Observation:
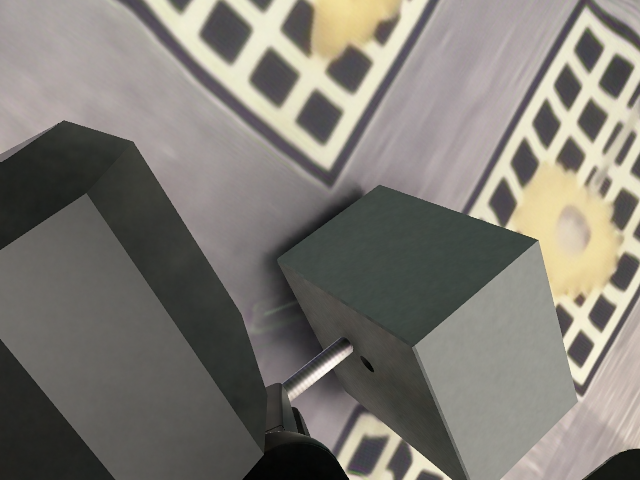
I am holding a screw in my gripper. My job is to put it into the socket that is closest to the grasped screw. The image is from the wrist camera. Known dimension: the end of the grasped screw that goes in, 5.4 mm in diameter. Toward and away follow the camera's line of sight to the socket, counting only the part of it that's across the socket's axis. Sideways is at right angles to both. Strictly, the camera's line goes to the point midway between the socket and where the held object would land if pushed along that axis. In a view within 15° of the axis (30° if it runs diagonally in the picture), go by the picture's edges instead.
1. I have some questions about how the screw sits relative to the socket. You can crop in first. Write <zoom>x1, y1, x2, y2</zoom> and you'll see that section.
<zoom>270, 280, 420, 430</zoom>
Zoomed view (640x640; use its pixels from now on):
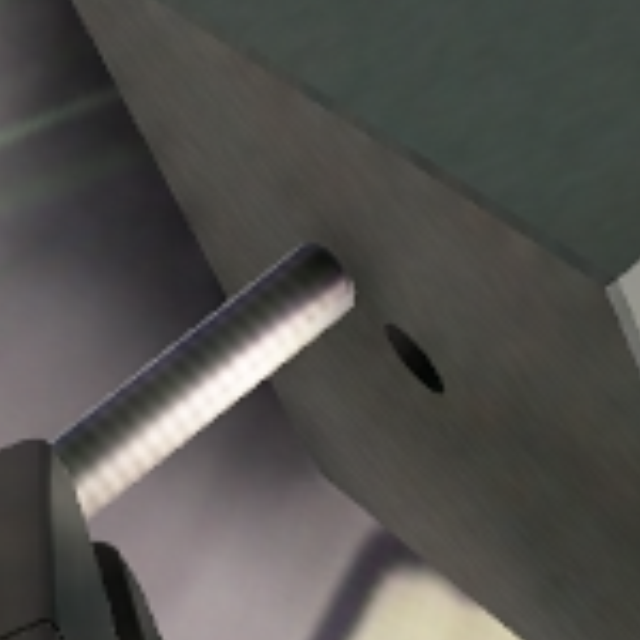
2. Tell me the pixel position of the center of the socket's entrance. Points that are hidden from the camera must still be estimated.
(414, 358)
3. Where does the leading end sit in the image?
(335, 268)
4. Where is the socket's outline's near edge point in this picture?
(423, 352)
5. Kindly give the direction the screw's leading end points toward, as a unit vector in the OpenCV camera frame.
[0.77, -0.56, 0.30]
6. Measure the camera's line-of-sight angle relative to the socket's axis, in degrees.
75°
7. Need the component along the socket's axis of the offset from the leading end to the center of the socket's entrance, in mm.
1 mm
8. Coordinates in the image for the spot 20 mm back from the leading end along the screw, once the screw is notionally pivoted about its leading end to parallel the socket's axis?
(107, 454)
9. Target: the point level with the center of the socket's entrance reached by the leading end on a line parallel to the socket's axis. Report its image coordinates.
(351, 255)
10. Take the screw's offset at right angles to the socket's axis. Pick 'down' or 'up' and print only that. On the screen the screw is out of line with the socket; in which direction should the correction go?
down
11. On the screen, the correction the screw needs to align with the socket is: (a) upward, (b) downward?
(b) downward
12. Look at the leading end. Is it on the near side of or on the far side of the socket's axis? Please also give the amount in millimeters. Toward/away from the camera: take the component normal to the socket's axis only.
near side, 4 mm
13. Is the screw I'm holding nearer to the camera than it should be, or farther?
It's nearer than it should be.
